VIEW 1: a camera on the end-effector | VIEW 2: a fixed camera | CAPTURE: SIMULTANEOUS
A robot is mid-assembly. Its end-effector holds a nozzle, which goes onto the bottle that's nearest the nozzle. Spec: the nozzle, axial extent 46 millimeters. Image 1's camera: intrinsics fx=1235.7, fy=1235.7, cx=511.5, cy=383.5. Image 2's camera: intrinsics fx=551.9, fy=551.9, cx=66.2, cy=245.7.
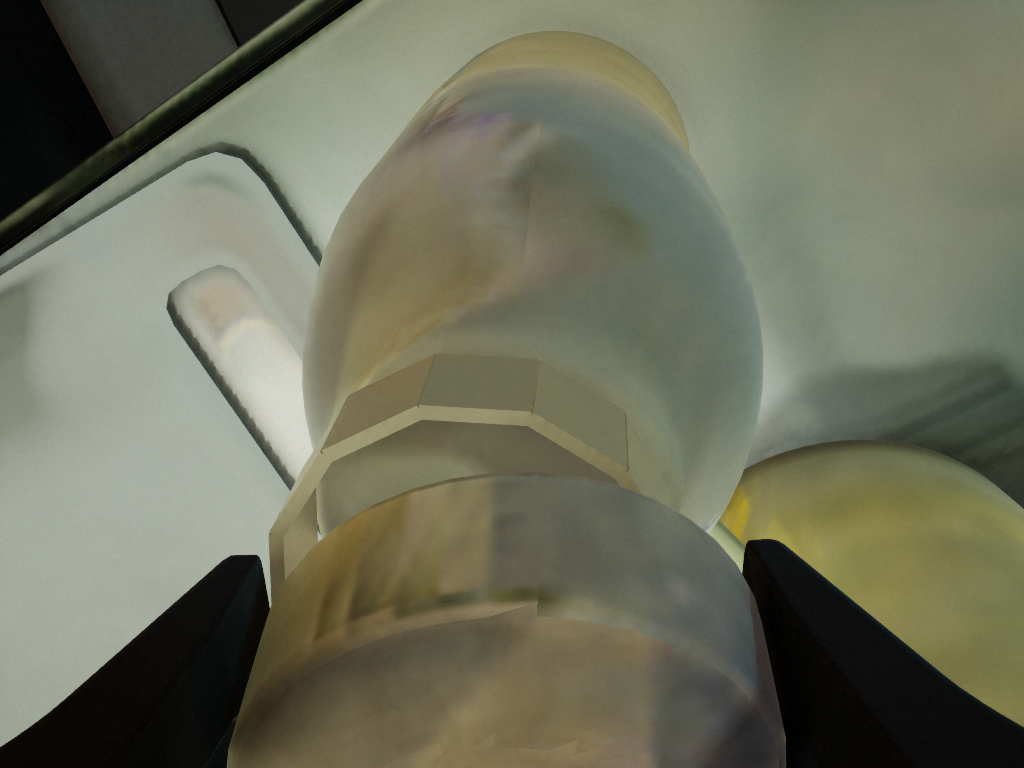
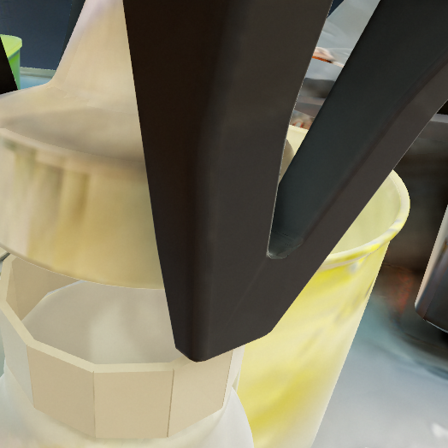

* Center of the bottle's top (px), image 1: (469, 593)
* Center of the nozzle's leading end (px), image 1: (511, 654)
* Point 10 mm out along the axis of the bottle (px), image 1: (458, 653)
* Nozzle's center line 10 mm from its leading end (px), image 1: (514, 740)
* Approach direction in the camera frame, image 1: [0.07, -0.37, 0.93]
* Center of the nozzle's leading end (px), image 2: (116, 224)
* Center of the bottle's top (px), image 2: (121, 277)
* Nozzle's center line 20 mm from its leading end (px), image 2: (129, 91)
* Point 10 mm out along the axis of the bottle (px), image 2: (122, 223)
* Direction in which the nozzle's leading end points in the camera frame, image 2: [-0.05, 0.90, 0.44]
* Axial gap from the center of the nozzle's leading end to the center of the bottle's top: 6.6 mm
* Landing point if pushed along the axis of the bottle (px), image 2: (116, 258)
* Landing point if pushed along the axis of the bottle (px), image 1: (516, 614)
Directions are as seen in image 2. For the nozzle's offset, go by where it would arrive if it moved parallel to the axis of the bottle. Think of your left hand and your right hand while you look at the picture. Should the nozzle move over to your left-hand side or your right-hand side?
It should move over to the right-hand side.
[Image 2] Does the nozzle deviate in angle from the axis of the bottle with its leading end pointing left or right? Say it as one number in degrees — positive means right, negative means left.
-5
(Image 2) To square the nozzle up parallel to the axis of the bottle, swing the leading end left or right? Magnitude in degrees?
Right, 5 degrees
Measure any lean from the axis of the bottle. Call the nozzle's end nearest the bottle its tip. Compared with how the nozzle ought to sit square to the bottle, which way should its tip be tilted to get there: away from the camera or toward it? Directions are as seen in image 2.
Away from the camera
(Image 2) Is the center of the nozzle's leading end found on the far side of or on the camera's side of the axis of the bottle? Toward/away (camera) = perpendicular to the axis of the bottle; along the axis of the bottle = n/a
Far side
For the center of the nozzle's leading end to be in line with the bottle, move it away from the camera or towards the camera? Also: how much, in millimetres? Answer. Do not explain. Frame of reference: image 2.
Towards, 4.7 mm
